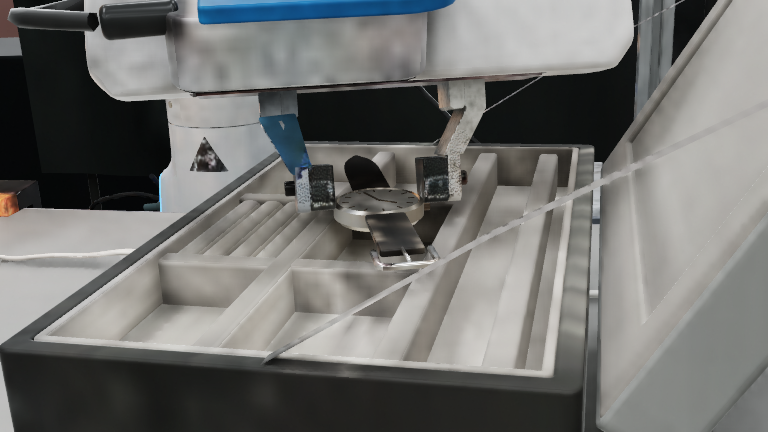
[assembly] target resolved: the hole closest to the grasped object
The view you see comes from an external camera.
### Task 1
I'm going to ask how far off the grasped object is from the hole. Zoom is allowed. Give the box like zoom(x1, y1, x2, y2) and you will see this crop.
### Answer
zoom(230, 70, 530, 370)
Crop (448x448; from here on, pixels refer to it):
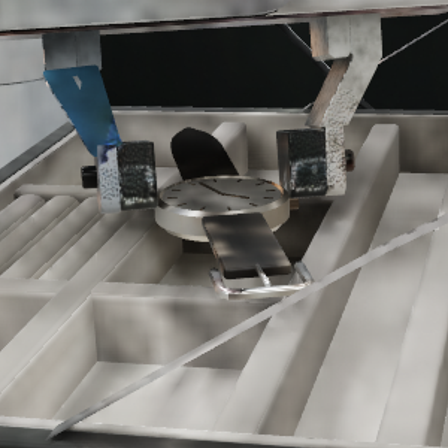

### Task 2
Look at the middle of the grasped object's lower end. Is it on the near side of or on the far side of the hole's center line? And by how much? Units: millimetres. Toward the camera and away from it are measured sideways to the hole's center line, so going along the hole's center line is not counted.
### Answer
3.5 mm to the far side

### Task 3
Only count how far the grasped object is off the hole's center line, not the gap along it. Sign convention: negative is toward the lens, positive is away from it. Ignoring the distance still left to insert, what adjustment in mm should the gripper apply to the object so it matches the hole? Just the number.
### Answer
-3.5

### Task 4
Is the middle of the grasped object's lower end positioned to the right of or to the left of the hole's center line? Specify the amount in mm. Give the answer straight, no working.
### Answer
0.8 mm left

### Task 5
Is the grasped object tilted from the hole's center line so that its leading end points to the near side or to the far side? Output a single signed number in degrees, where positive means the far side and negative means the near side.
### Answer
0

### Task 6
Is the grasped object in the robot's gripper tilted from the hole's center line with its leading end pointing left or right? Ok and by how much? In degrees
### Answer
1 degree left

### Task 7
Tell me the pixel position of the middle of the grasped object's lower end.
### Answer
(222, 222)

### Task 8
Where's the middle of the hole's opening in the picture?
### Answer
(226, 237)

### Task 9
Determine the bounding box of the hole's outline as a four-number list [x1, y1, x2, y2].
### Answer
[101, 195, 333, 289]

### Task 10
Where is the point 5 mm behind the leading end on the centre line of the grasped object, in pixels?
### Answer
(222, 204)

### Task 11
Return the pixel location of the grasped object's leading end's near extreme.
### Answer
(223, 243)

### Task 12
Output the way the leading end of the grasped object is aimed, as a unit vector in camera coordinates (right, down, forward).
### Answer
[0.03, 0.95, 0.31]

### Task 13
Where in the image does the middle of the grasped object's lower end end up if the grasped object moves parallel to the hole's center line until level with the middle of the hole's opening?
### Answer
(223, 233)

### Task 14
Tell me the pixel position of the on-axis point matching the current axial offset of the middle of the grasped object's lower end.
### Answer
(226, 226)

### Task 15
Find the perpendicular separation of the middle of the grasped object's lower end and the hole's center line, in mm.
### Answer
3.6
